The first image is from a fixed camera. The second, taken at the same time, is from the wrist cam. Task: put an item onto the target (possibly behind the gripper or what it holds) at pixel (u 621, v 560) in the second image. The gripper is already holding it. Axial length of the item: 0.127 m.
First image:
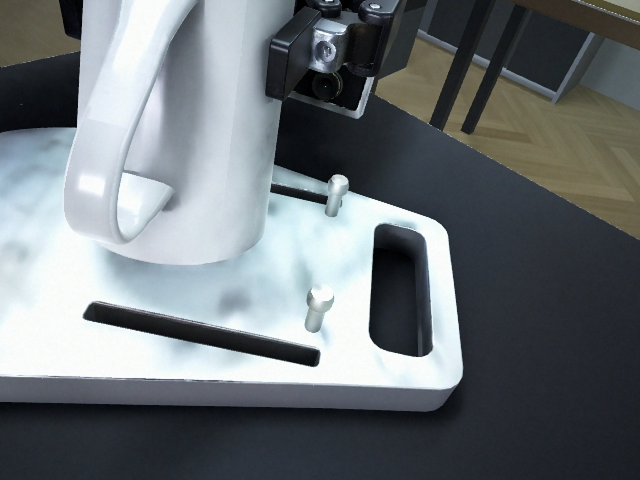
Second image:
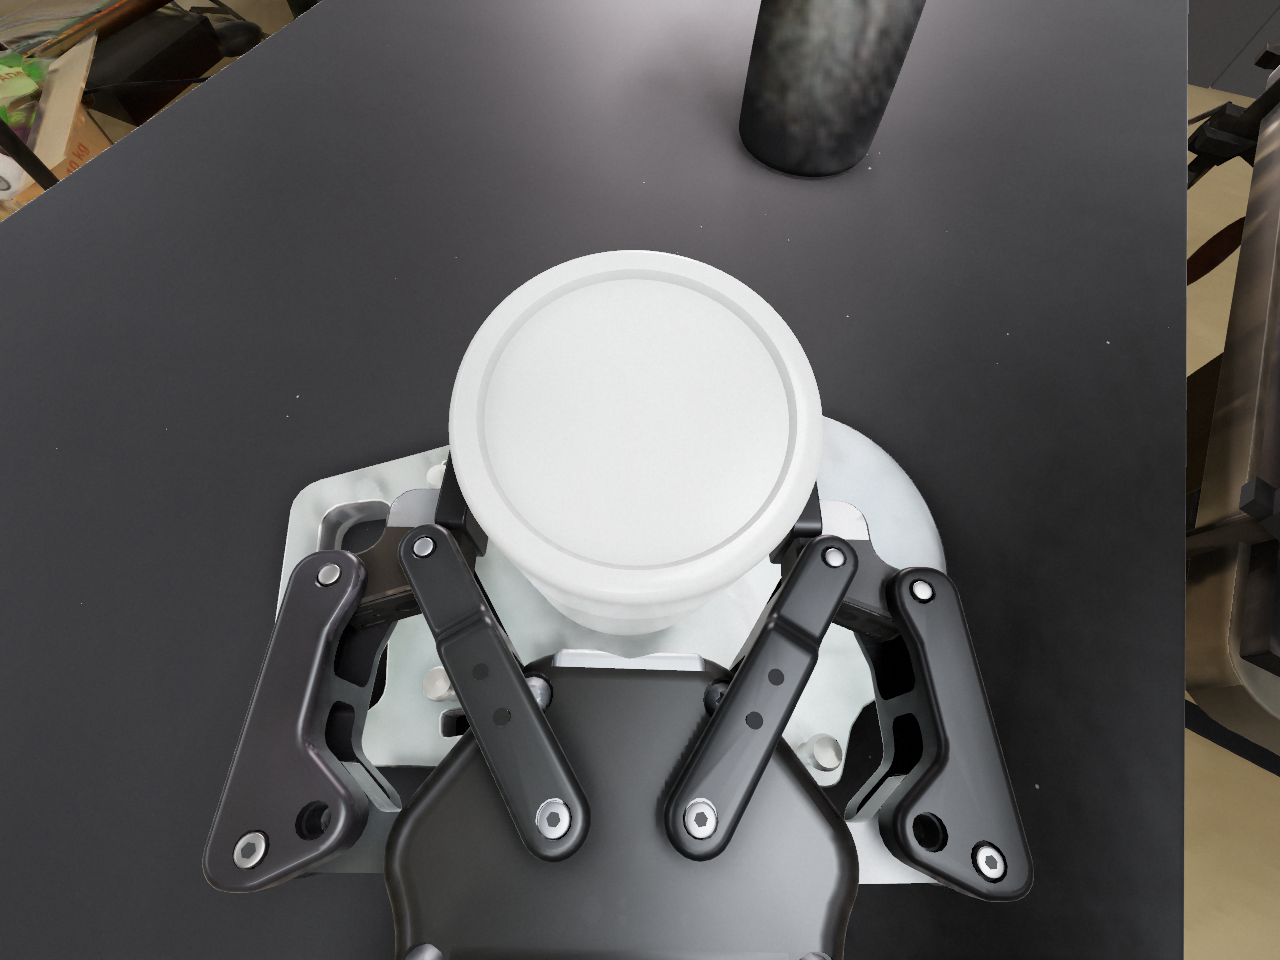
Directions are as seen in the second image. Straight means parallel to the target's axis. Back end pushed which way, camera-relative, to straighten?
Away from the camera.
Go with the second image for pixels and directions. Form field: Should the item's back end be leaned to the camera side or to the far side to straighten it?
The back end should be leaned 13° to the far side.
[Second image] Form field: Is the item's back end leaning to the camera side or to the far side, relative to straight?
The back end leans 13° to the camera side.
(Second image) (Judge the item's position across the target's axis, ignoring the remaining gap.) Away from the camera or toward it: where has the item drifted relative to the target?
Away from it
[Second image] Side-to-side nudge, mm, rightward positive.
-2.3 mm
